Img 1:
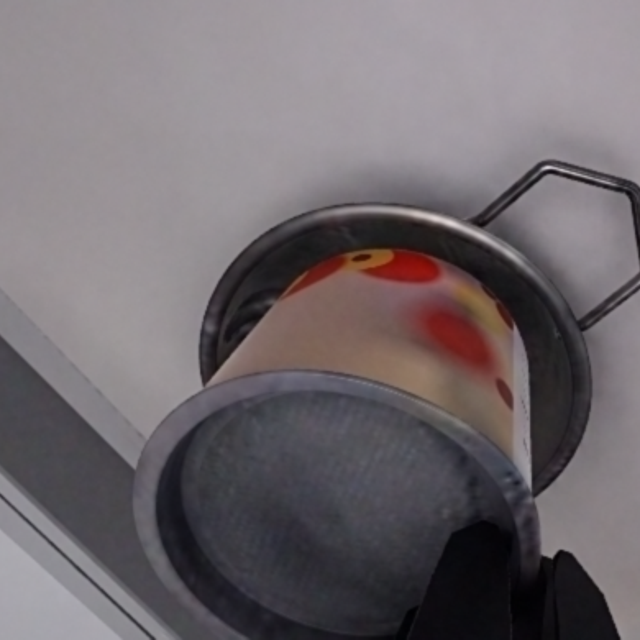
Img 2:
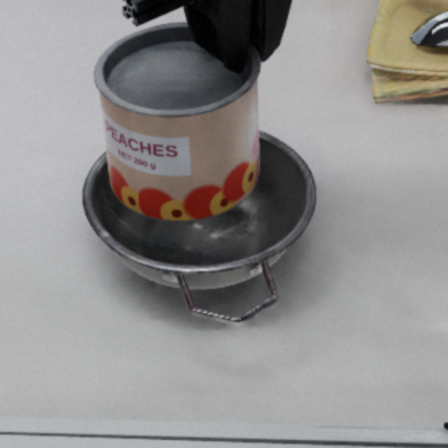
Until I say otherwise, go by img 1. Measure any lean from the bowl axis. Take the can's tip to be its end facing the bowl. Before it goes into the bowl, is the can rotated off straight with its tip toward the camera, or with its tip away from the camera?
It's rotated with its tip away from the camera.
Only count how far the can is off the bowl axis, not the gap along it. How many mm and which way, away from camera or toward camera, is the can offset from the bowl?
9 mm toward the camera.
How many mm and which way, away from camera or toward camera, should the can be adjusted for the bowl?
9 mm away from the camera.
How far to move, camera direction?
9 mm away from the camera.
